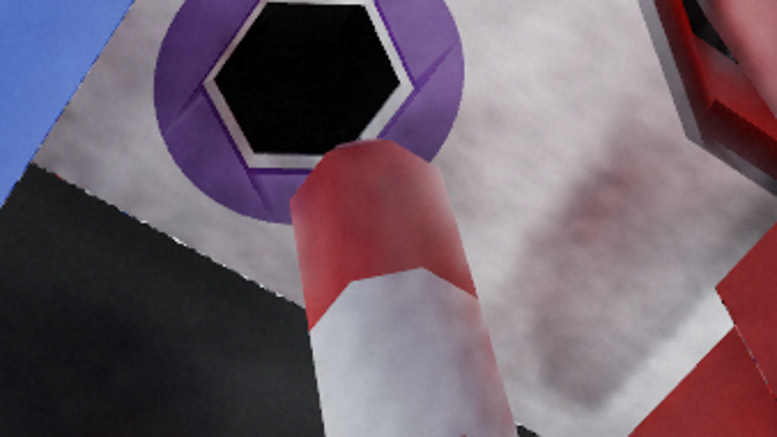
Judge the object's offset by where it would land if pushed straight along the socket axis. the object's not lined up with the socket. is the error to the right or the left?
to the right
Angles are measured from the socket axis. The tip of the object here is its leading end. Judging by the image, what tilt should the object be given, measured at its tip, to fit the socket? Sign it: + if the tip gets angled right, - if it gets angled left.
-2°
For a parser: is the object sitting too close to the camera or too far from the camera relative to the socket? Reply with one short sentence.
It is too far from the camera.
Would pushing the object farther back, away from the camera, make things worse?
Yes
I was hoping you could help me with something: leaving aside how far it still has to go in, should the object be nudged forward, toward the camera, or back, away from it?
forward
